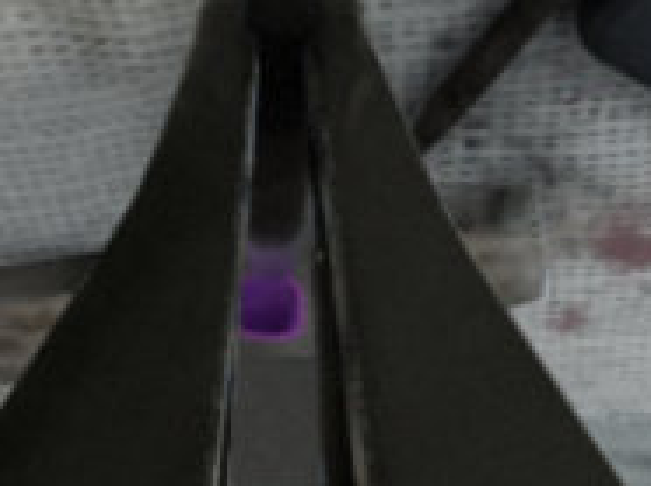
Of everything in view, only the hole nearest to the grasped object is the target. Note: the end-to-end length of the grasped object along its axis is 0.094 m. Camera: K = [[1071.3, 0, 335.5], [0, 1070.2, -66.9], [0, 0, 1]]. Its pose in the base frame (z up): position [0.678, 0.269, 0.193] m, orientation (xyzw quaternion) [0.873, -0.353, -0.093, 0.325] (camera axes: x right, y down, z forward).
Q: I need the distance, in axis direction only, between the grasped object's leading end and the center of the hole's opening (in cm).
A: 0.48
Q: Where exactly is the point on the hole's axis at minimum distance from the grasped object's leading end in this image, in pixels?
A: [272, 289]
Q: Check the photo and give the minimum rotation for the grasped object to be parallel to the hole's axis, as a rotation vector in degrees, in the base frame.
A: [-7, 9, -7]
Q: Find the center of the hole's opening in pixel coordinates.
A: [268, 306]
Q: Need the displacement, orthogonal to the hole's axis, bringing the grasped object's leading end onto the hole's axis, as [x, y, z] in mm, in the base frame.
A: [0.0, 0.0, 2.8]
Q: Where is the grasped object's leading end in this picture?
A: [271, 273]
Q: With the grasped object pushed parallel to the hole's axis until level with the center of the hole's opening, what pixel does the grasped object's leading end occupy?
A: [267, 290]
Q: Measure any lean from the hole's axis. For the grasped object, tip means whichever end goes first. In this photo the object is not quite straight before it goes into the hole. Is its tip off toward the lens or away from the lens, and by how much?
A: Away from the lens, 13°
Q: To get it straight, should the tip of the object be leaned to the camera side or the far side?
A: Lean it 13° to the camera side.
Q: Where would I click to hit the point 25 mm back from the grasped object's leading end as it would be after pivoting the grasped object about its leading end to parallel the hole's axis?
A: [294, 174]
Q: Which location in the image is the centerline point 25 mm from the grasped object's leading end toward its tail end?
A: [274, 205]
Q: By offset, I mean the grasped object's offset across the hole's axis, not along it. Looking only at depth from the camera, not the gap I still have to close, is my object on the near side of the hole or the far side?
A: It's on the far side.
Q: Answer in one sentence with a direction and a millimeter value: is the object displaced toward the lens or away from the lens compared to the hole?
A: It is displaced 2.7 mm away from the lens.
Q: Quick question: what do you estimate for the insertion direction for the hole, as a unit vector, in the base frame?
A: [-0.79, -0.61, 0.00]
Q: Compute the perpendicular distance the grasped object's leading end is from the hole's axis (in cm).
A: 0.28
